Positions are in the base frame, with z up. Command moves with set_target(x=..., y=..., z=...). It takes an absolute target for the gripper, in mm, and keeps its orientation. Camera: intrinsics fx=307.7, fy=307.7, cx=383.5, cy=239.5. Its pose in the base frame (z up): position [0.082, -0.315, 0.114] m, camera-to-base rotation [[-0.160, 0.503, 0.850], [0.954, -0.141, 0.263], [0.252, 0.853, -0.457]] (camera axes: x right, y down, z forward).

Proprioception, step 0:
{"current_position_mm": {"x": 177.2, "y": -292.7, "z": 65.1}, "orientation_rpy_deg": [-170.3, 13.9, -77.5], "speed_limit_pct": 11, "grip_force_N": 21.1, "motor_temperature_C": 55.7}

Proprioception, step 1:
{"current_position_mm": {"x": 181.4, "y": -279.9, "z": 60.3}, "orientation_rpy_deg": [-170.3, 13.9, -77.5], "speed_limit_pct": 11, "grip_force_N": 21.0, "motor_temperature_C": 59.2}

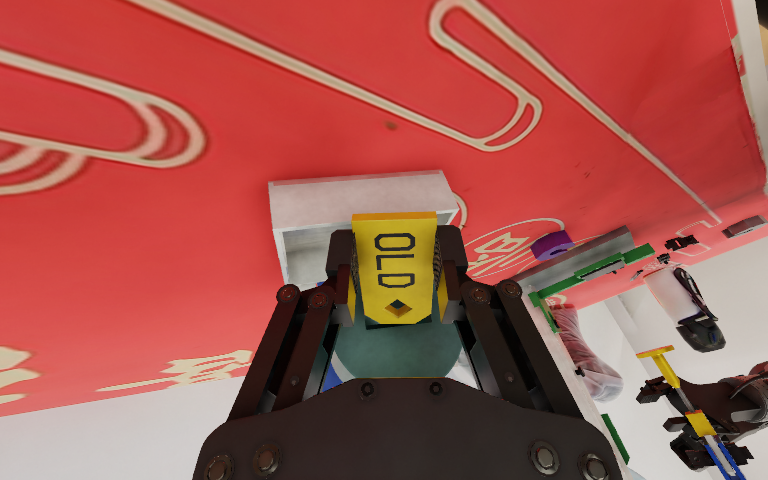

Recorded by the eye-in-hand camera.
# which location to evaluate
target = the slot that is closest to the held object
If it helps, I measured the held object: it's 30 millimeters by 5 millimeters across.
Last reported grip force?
21.0 N

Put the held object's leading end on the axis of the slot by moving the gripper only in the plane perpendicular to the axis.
set_target(x=181.4, y=-277.0, z=57.1)

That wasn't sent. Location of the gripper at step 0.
{"x": 177.2, "y": -292.7, "z": 65.1}
